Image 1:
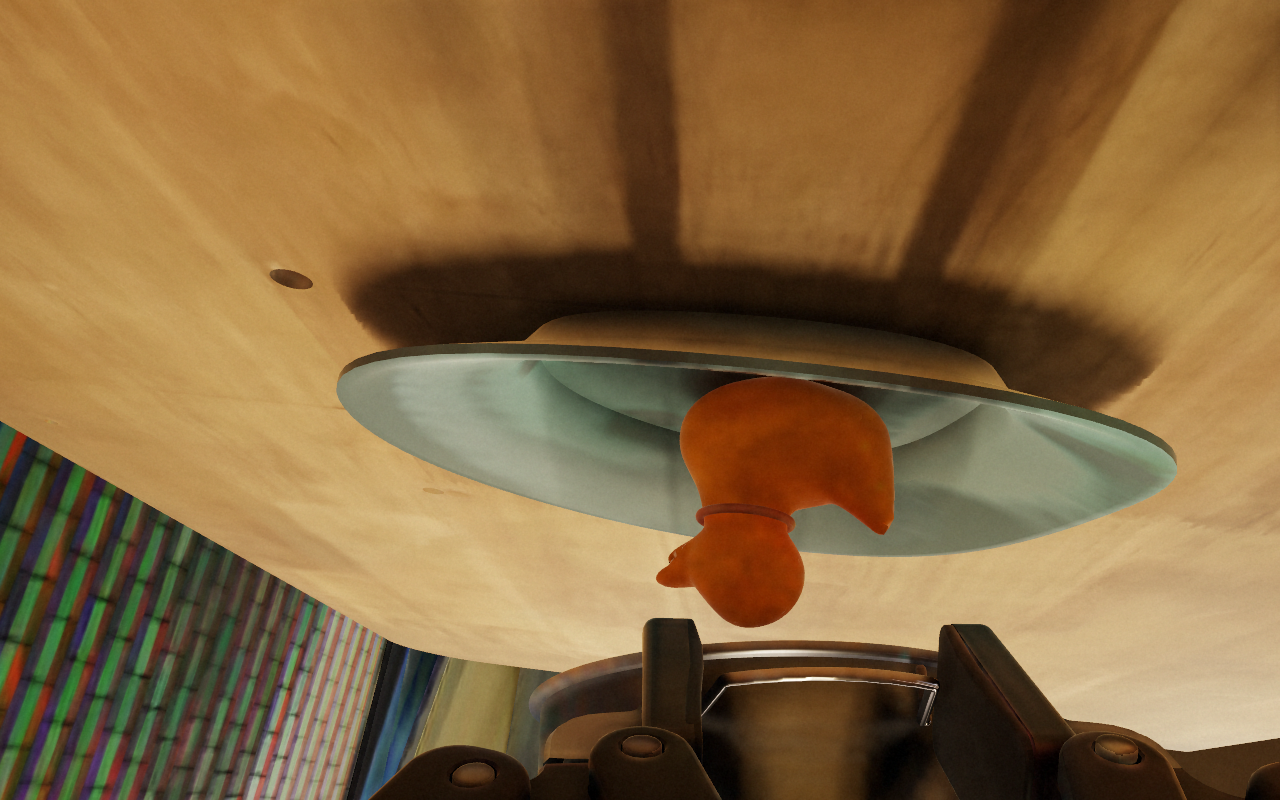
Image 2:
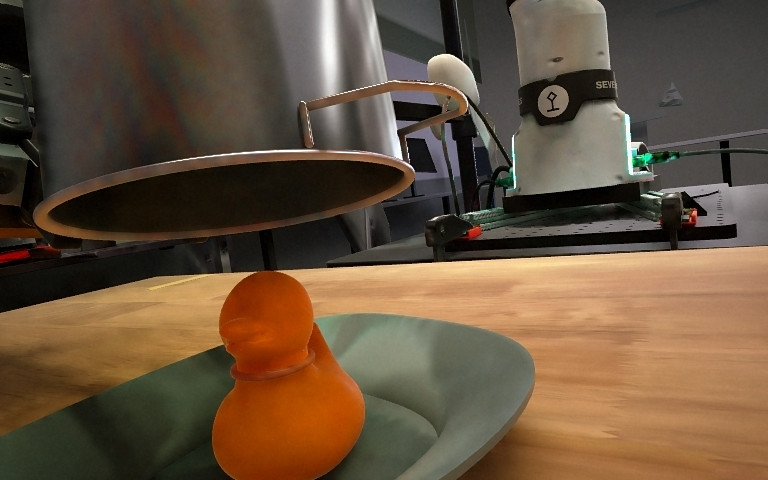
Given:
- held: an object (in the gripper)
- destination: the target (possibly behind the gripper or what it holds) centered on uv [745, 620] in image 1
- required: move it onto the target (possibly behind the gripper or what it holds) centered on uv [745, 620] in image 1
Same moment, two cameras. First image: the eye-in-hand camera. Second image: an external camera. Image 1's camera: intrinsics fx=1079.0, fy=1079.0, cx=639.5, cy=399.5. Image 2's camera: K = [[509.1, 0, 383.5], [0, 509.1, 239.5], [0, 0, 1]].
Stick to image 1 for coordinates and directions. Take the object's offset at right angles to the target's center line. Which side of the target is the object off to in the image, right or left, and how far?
Right, 6.8 mm
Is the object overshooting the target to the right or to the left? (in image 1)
right
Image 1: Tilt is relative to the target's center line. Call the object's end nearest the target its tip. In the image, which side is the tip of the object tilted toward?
Left
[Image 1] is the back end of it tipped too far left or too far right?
right
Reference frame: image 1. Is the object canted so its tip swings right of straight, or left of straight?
Left
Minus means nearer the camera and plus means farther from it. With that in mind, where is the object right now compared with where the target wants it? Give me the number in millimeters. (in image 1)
-9.6 mm
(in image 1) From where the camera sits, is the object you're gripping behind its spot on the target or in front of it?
In front
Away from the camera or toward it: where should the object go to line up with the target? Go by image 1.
Away from it
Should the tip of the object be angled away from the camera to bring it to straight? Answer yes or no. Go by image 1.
no
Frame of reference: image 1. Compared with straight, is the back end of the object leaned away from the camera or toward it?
Toward the camera
